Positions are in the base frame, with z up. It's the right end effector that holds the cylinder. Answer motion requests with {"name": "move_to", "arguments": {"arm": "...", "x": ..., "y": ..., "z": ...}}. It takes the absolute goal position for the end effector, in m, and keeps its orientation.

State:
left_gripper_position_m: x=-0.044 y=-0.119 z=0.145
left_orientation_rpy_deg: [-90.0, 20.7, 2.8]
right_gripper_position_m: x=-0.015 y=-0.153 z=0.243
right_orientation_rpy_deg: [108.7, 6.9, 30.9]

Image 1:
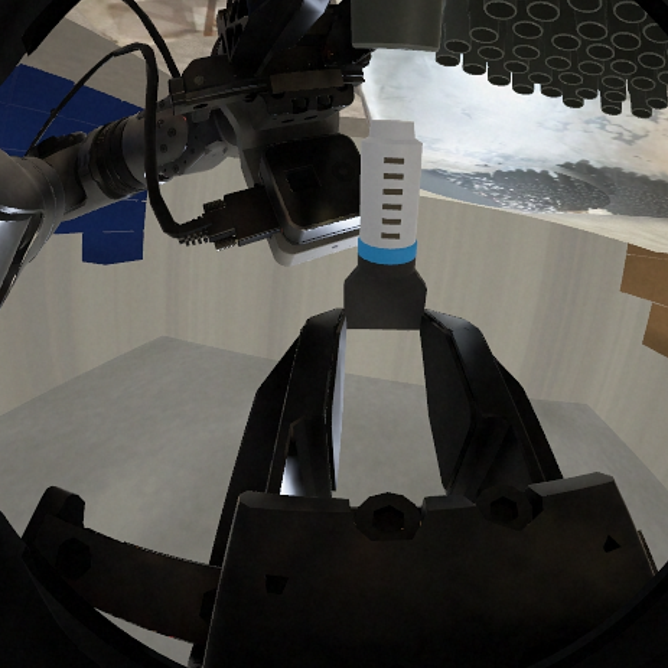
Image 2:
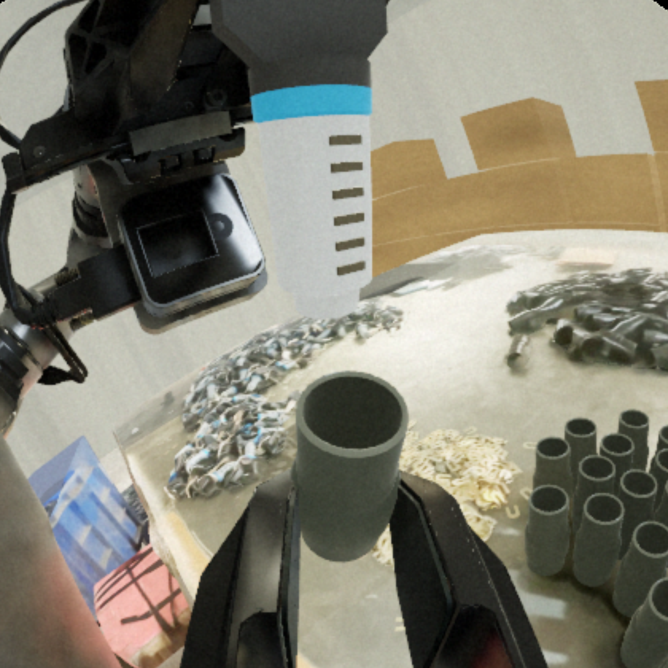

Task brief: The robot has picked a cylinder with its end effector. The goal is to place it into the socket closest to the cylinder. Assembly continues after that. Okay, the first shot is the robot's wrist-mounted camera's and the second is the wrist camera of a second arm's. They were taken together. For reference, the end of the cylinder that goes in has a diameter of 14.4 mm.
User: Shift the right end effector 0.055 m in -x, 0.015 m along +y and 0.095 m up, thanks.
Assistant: {"name": "move_to", "arguments": {"arm": "right", "x": -0.070, "y": -0.138, "z": 0.338}}
